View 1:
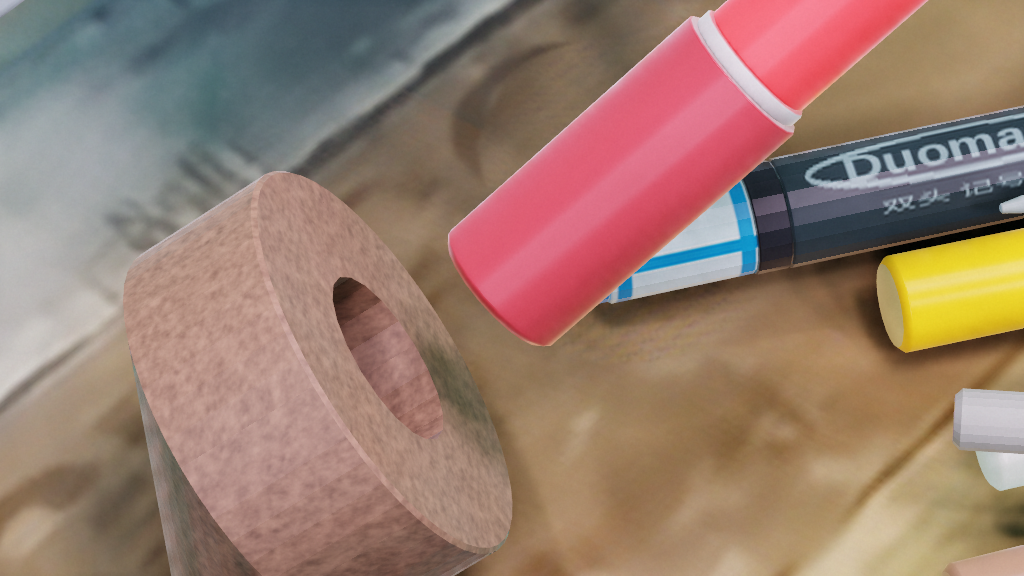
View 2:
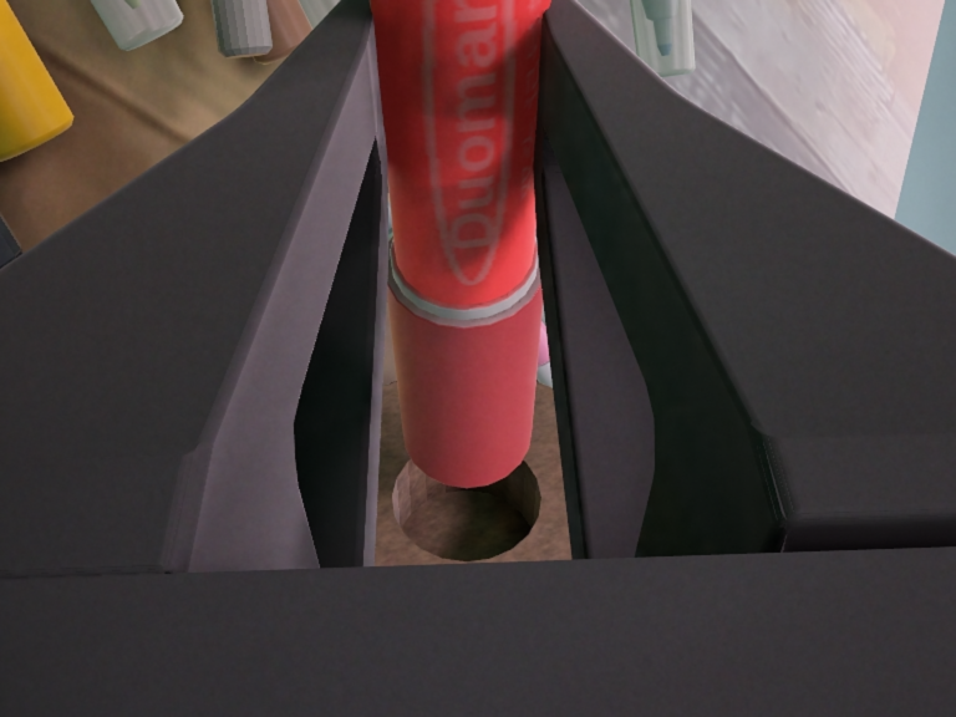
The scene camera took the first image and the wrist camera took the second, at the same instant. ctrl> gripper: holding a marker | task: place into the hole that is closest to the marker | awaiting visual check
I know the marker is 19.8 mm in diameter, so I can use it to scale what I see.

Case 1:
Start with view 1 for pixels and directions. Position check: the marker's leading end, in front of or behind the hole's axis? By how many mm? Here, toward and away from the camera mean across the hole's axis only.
0.1 mm in front

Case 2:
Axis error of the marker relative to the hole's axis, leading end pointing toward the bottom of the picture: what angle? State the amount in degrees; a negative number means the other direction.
+9
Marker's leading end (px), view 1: (495, 292)
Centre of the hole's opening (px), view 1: (388, 357)
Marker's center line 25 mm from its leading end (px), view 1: (636, 168)
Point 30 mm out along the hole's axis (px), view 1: (575, 242)
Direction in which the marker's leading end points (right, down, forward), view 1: [-0.73, 0.64, 0.26]
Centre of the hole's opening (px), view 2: (466, 497)
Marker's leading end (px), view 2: (467, 432)
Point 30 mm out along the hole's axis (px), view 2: (467, 379)
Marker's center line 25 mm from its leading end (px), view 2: (466, 344)
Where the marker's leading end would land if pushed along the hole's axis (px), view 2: (467, 496)
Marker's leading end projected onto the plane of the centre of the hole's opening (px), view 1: (388, 358)
